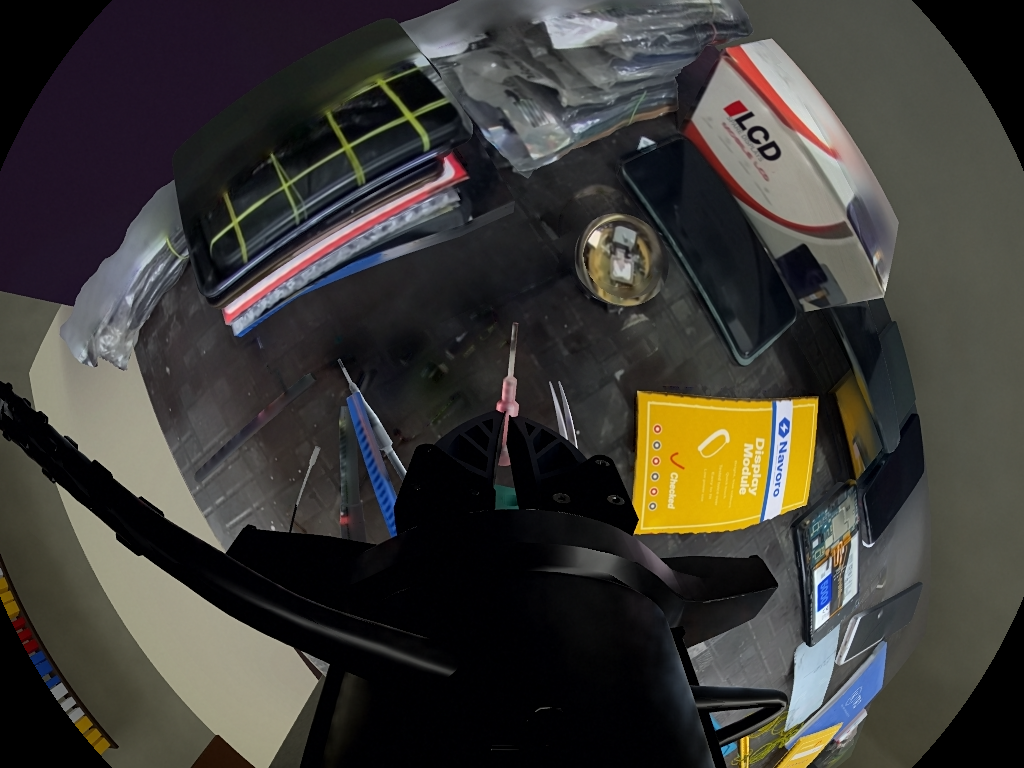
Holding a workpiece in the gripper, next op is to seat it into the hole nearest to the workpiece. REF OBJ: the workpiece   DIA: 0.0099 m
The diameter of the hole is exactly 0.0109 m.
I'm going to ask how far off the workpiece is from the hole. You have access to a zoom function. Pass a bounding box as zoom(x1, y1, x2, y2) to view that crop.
zoom(430, 370, 580, 520)
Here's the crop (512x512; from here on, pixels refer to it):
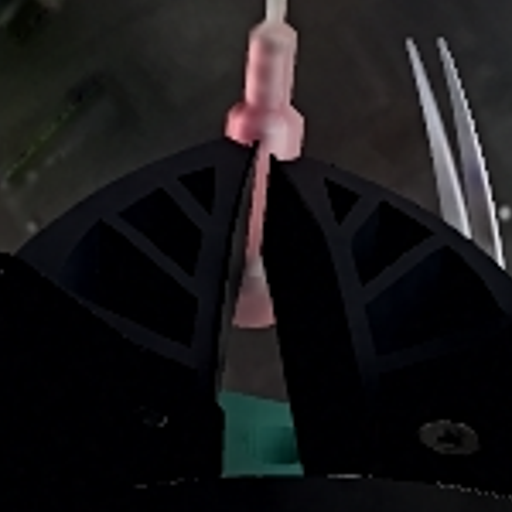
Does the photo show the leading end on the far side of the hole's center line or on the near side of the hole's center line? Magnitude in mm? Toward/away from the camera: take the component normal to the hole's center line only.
3.7 mm to the near side
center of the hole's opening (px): [277, 444]
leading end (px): [247, 310]
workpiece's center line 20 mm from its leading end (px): [260, 178]
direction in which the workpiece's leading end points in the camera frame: [-0.09, 0.95, 0.29]
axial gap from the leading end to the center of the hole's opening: 24.7 mm
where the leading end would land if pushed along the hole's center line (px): [238, 455]
